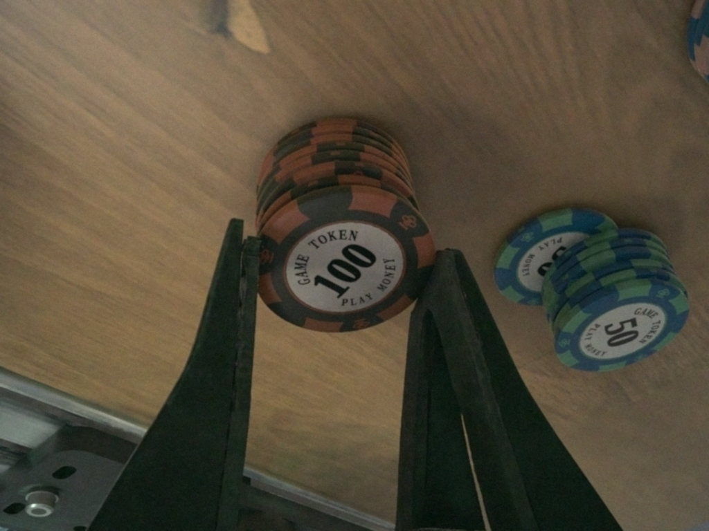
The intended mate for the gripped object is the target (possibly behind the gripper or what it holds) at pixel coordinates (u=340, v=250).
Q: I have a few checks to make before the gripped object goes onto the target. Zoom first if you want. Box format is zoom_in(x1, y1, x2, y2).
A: zoom_in(150, 80, 490, 420)
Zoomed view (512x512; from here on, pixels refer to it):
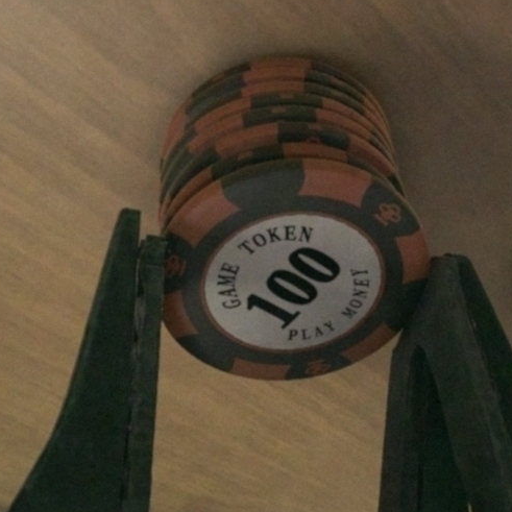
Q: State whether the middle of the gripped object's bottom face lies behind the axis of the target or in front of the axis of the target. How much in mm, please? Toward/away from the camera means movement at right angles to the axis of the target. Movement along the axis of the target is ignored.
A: 6.4 mm in front
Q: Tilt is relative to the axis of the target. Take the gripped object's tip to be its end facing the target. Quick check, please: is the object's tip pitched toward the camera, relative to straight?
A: No
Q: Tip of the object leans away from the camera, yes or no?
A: Yes
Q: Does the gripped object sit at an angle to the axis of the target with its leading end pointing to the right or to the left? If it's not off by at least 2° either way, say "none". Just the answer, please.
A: none
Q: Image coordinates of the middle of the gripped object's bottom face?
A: (291, 271)
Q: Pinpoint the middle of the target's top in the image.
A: (286, 257)
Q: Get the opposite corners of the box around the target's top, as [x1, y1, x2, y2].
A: [158, 155, 410, 342]
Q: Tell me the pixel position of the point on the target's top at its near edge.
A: (270, 155)
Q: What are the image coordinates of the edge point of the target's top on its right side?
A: (411, 238)
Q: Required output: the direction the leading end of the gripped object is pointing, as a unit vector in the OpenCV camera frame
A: [-0.13, -0.65, 0.75]
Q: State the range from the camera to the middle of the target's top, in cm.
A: 14.7 cm
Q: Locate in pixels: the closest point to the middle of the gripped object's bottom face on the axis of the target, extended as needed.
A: (292, 302)
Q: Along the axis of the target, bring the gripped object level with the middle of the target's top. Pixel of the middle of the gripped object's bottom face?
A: (284, 226)
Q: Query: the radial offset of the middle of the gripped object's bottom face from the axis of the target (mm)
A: 6.4
